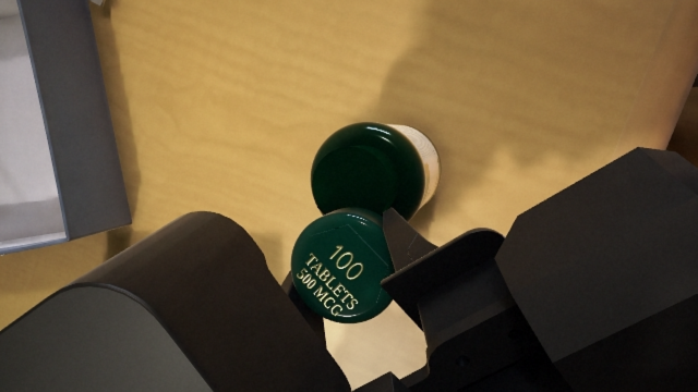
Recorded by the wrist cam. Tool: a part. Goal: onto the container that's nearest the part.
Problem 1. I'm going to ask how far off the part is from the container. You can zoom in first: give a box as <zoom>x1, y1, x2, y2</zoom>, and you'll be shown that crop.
<zoom>190, 40, 530, 380</zoom>
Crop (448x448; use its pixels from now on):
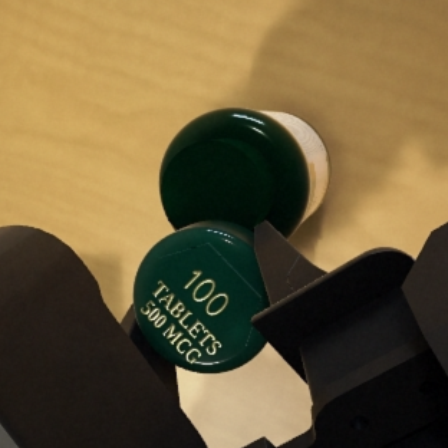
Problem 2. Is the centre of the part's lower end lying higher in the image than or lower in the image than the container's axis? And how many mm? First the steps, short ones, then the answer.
Leading end at (217, 287), container at (211, 193)
Gap along the axis ≈ 4.5 mm
Pushed straight on, it lands at (221, 284)
Its miss has a component of 90.1 px down in the image
Scale that way ≈ 3.37 px/mm
Offset = 90.1 / 3.37 = 26.7 mm
Answer: 26.7 mm lower
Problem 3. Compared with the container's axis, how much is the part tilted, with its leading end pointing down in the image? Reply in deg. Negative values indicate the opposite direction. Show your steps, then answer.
Leading end at (217, 287)
10 mm back along its center line: (208, 295)
If it were straight, that would be at (208, 296)
The difference has a component of 0.2 px up in the image
At about 3.56 px/mm, that's 0.2 / 3.56 = 0.1 mm
Its tail end leans asin(0.1 / 10) = 1° that way, so its leading end points down in the image
Answer: 1
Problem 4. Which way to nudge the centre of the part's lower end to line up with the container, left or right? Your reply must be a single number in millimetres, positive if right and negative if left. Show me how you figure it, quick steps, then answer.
Leading end at (217, 287), container at (211, 193)
Gap along the axis ≈ 4.5 mm
Pushed straight on, it lands at (221, 284)
Its miss has a component of 10.2 px right
Scale that way ≈ 3.3 px/mm
Offset = 10.2 / 3.3 = 3.1 mm
Answer: -3.1
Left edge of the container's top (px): (160, 192)
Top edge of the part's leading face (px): (217, 219)
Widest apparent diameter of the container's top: 106 px
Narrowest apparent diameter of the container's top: 101 px
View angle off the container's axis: 16°
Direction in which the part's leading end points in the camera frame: [0.24, -0.11, 0.96]
